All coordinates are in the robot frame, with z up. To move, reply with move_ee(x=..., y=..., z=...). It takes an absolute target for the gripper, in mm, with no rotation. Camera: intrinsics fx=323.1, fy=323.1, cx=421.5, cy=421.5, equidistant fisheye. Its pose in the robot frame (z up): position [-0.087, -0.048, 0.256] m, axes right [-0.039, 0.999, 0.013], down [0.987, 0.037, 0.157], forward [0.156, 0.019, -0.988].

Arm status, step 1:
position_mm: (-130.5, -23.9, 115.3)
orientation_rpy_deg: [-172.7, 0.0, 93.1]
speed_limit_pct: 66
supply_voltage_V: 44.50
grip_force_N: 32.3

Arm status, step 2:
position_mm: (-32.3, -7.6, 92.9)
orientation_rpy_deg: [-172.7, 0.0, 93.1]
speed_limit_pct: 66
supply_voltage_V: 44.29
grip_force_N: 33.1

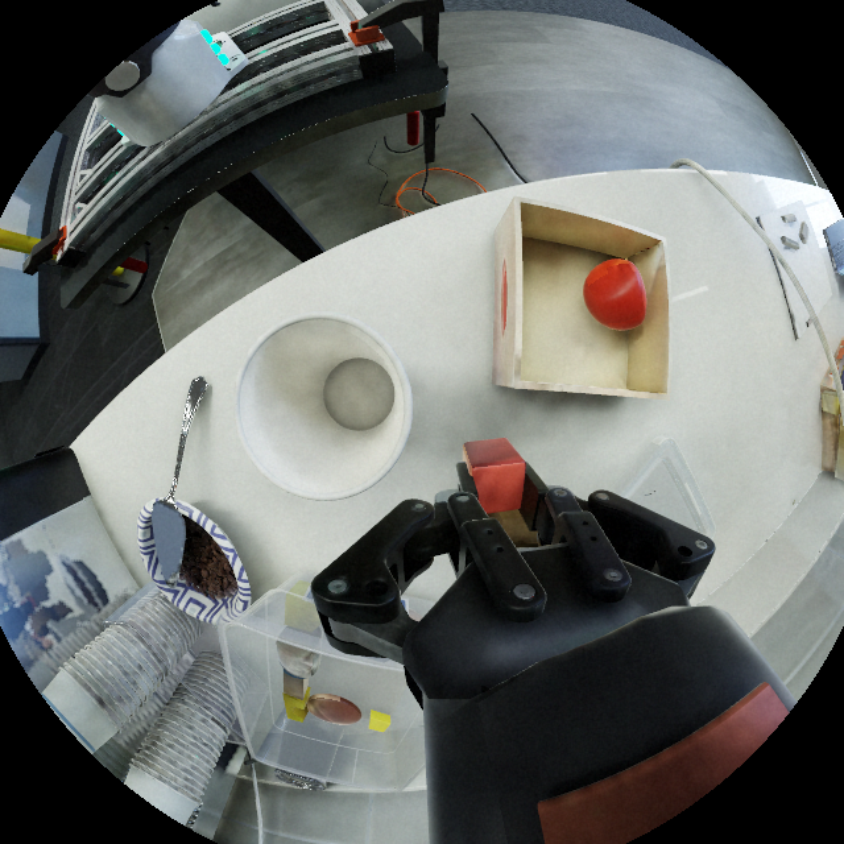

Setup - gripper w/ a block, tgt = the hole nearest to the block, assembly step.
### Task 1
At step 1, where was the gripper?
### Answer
(-130.5, -23.9, 115.3)

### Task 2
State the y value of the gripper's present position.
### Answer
-7.6
